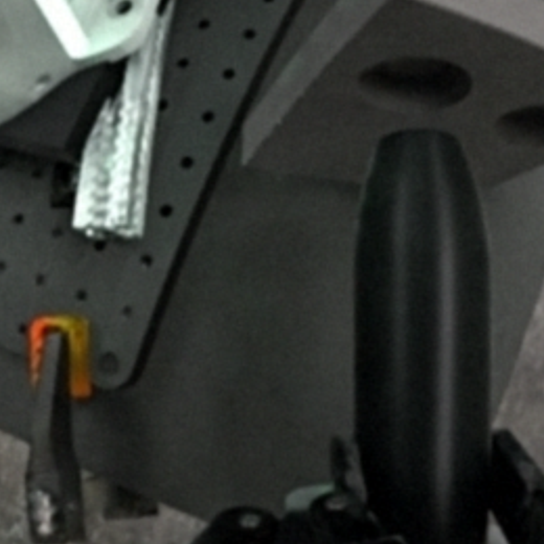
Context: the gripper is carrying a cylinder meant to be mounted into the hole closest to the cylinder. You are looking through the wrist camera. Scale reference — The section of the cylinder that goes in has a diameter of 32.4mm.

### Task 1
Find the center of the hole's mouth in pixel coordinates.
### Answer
(413, 86)
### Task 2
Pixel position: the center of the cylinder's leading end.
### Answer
(418, 140)
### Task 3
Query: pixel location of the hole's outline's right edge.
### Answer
(472, 85)
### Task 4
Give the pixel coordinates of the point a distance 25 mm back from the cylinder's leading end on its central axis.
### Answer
(421, 222)
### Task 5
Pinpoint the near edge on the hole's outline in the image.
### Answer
(411, 56)
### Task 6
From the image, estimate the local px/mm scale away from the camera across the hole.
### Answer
1.6
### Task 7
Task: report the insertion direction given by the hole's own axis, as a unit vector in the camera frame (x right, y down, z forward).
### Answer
[-0.01, -1.00, -0.02]
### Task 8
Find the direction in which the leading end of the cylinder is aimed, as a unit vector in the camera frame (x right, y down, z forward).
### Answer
[-0.01, -1.00, -0.09]
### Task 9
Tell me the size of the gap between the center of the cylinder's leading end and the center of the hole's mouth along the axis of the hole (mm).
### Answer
19.9
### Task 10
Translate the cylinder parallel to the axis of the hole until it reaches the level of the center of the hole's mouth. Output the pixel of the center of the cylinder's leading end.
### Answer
(415, 82)
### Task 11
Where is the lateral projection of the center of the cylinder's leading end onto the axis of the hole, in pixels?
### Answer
(416, 144)
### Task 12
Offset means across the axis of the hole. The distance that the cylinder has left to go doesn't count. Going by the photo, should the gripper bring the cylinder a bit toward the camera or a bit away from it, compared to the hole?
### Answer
A bit away from the camera, 2.5 mm.
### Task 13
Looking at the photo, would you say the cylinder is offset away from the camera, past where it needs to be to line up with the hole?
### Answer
No
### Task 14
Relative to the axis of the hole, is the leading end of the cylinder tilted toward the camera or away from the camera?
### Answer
Toward
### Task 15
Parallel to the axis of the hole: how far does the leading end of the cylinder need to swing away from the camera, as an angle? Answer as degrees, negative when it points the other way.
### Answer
+4
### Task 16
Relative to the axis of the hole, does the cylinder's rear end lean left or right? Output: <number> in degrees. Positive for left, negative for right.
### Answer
+1
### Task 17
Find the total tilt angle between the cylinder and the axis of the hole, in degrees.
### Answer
4
